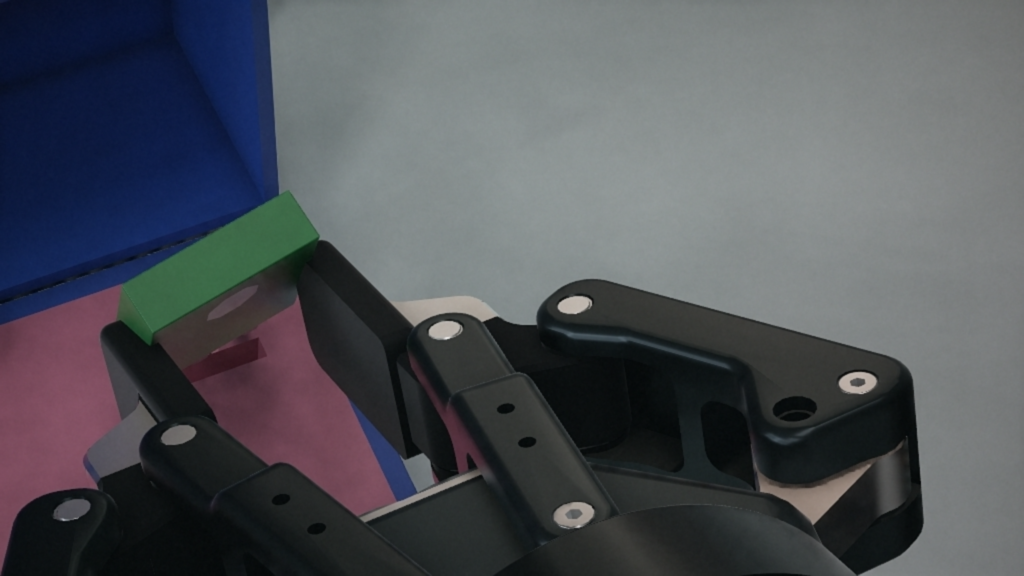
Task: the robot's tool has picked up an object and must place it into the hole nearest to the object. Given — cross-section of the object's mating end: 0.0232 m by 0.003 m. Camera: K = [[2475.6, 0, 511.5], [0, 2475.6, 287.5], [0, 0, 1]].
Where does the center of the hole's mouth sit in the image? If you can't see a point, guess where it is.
(195, 370)
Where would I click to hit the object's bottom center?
(194, 360)
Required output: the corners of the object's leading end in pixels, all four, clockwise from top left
(137, 387), (244, 324), (250, 333), (143, 396)
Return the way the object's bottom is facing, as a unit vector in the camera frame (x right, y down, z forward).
[-0.20, 0.31, 0.93]
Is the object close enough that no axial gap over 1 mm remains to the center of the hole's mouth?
yes
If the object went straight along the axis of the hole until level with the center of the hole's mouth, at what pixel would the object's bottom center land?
(194, 361)
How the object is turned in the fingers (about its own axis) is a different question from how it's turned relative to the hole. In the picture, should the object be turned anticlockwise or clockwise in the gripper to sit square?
clockwise
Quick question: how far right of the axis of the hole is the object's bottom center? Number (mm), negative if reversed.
-0.2
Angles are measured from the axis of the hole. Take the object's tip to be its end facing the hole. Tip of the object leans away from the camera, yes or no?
Yes
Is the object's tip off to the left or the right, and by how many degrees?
The left, 5°
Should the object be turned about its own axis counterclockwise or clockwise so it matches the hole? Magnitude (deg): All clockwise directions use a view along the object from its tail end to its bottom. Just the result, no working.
clockwise, 11°
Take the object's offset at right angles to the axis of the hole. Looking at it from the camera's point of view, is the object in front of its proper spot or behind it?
behind
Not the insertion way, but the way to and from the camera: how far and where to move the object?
1.7 mm closer to the camera
